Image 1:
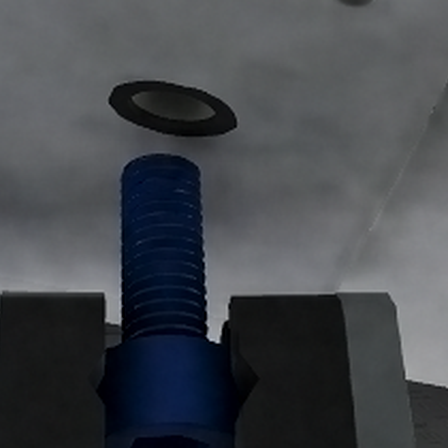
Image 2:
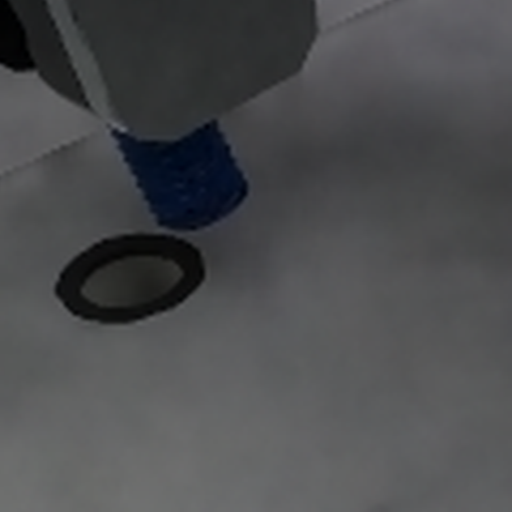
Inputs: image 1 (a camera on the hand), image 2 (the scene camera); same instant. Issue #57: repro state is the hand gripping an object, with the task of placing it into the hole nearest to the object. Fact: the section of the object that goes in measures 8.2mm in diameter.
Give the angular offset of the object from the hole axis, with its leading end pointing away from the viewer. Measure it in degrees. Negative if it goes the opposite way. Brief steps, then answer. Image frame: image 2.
If it were straight, the object would be seen about 58° from end-on
It's seen about 64° from end-on
Its rear end leans 64 - 58 = 6° away from the viewer, so its leading end points toward the viewer
Answer: -6
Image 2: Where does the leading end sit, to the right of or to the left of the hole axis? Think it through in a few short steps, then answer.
Leading end at (203, 205), hole at (130, 276)
Gap along the axis ≈ 3.6 mm
Pushed straight in, it lands at (210, 241)
Its miss has a component of 85.7 px to the right
Scale that way ≈ 11.96 px/mm
Offset = 85.7 / 11.96 = 7.2 mm
Answer: right
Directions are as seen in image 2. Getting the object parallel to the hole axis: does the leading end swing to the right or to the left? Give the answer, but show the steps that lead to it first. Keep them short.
Leading end at (203, 205)
10 mm back along its center line: (153, 108)
If it were straight, that would be at (182, 104)
The difference has a component of 28.7 px to the left
At about 12.29 px/mm, that's 28.7 / 12.29 = 2.3 mm
Its rear end leans asin(2.3 / 10) = 13° that way, so its leading end points to the right
Answer: left
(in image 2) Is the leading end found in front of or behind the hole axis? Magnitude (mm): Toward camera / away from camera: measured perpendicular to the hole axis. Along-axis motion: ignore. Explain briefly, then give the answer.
Image 2: leading end at (203, 205), hole at (130, 276)
Image 1: leading end at (160, 172), hole at (172, 110)
Let g be the gap along the axis, d the offset away from image 2's camera, and s the offset to the right in image 2
s ≈ 7.2 mm
In image 2 it looks 4.5 mm out along the axis: 0.83 g + 0.55 d - 0.01 s = 4.5
In image 1 it looks -0.1 mm across the axis (right is positive): 0.93 d - 0.37 s = -0.1
Solving: g = 3.7 mm, d = 2.8 mm
Answer: 2.8 mm behind
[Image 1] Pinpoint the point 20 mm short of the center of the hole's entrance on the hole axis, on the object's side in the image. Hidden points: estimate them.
(135, 311)
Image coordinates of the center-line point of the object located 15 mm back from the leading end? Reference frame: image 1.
(164, 311)
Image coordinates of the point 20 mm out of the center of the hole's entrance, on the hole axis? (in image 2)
(84, 73)
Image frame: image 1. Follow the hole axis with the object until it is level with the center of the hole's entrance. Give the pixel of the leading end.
(166, 139)
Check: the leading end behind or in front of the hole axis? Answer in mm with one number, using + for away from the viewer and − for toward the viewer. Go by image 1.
7.7
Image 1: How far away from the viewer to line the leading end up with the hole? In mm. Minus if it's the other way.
-7.7
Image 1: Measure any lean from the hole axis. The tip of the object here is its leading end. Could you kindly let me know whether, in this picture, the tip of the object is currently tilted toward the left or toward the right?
The tip is tilted toward the left.
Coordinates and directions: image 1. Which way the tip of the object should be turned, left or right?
It should be turned to the right.
